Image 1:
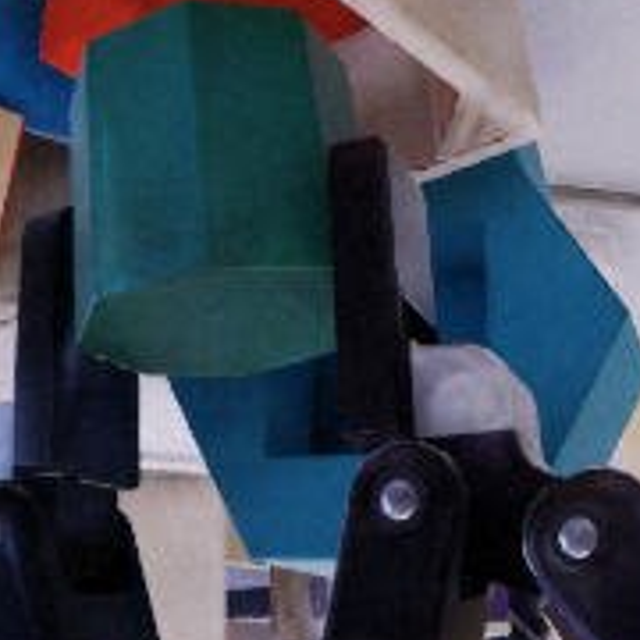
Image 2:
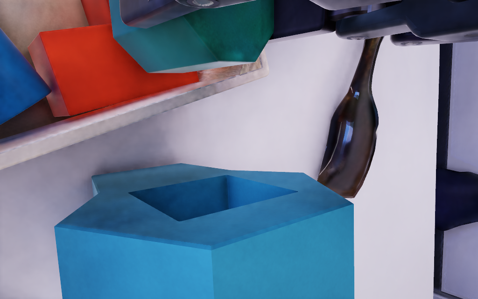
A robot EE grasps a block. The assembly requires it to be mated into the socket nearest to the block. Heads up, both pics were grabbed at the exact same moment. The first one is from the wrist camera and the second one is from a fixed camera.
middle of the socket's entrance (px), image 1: [375, 340]
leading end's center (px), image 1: [281, 245]
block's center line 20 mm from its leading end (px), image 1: [216, 197]
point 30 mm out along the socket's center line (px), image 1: [313, 287]
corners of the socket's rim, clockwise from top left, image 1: [275, 247], [483, 219], [490, 445], [264, 458]
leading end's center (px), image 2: [197, 68]
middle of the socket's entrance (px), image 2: [209, 192]
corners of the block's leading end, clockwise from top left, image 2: [143, 73], [213, 61], [259, 62], [186, 73]
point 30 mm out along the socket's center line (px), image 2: [204, 105]
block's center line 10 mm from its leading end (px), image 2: [195, 37]
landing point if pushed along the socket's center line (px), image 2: [204, 190]
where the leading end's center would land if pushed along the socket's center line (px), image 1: [374, 327]
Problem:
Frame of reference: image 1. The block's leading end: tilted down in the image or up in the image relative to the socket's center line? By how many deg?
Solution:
2° up
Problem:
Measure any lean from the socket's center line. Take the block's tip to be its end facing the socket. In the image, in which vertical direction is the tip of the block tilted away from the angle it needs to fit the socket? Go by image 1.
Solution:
Up
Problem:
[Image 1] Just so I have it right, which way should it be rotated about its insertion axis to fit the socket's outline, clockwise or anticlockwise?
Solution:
Clockwise
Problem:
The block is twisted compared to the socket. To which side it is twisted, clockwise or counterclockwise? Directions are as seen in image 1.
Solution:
Counterclockwise
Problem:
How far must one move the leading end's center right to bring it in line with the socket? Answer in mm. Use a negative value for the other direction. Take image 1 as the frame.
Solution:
0.1
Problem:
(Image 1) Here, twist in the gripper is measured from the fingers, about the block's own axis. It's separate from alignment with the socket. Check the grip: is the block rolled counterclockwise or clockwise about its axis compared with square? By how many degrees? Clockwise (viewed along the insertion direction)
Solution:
6° counterclockwise
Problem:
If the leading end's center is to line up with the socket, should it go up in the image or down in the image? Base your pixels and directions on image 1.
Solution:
down
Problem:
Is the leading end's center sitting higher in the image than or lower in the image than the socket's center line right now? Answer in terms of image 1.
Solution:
higher
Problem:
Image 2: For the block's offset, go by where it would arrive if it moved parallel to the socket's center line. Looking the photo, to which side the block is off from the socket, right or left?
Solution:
Left
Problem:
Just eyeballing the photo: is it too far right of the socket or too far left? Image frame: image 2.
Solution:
It's too far left.
